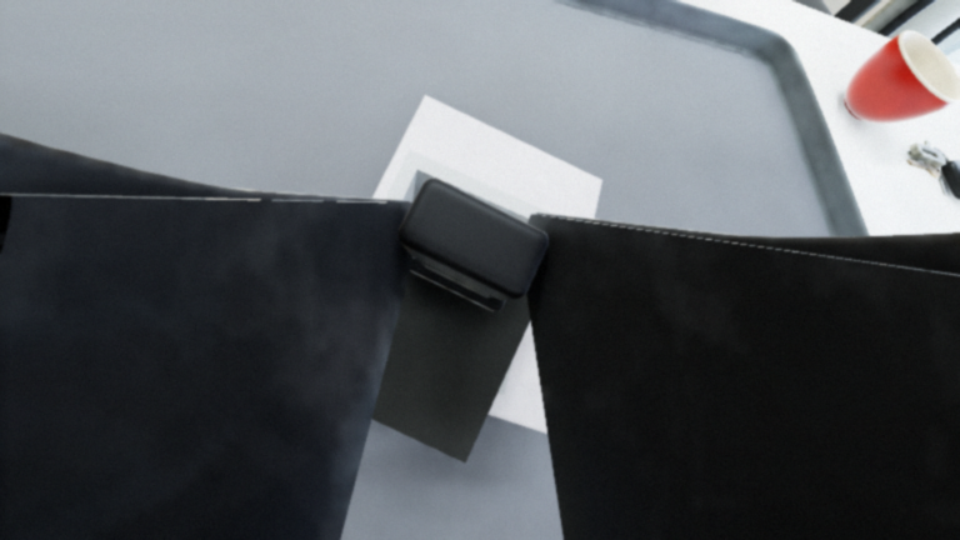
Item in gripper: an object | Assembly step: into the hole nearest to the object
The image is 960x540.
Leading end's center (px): [433, 327]
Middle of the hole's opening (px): [453, 263]
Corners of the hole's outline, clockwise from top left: [417, 169], [536, 221], [493, 369], [346, 317]
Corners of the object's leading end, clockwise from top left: [403, 202], [550, 275], [465, 461], [304, 385]
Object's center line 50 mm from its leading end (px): [418, 345]
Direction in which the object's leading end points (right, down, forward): [-0.08, 0.11, 0.99]
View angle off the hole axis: 20 degrees
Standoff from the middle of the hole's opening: 18.3 mm
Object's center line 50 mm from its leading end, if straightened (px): [464, 303]
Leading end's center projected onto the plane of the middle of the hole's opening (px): [427, 332]
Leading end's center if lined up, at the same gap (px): [462, 250]
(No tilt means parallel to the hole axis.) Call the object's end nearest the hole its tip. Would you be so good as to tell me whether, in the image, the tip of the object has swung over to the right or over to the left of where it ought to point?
It has swung 10° over to the right.
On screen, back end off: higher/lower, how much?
Lower, 10°
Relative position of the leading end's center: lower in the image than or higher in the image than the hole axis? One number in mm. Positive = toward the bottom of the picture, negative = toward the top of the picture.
+29.8
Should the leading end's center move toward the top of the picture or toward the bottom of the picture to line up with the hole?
Up
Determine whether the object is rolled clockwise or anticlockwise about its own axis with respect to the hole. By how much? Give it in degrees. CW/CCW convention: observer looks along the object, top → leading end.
Clockwise, 6 degrees
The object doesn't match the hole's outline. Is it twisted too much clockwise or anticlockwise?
clockwise
